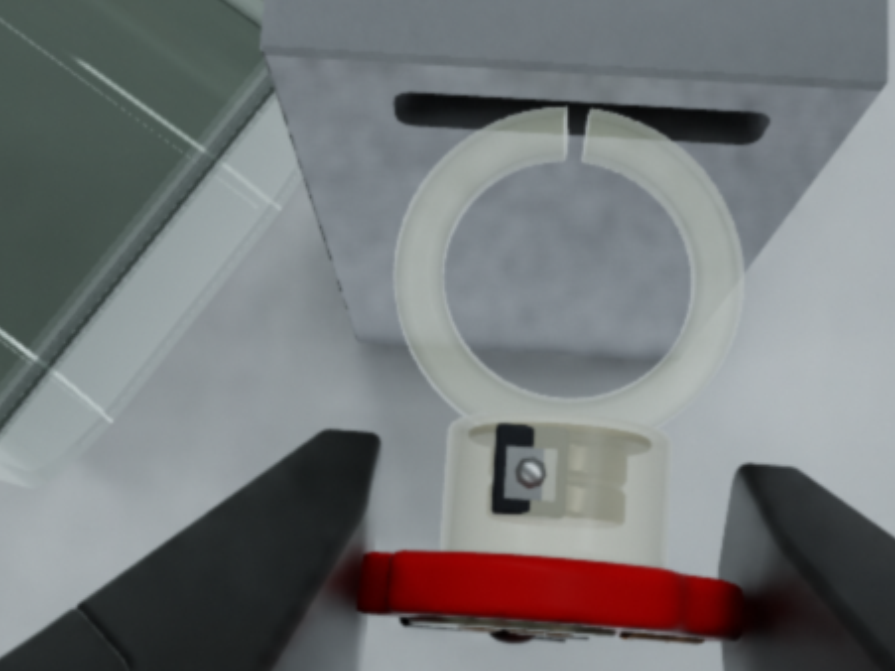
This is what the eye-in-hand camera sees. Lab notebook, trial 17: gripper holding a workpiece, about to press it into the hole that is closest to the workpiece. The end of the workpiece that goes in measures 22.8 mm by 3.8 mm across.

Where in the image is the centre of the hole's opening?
[579, 119]

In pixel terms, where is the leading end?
[577, 112]

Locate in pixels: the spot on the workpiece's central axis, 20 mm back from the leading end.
[561, 406]

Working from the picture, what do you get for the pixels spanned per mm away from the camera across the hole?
4.6

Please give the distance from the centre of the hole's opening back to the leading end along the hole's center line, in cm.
0.14

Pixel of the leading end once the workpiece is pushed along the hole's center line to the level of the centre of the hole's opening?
[578, 93]

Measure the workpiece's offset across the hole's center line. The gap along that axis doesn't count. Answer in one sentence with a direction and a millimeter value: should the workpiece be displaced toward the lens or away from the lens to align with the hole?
It should be displaced 5.4 mm away from the lens.

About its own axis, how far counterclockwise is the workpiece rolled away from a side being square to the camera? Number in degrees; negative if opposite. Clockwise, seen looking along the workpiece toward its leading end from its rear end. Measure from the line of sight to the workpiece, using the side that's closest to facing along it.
-3

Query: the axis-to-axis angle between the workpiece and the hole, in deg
0
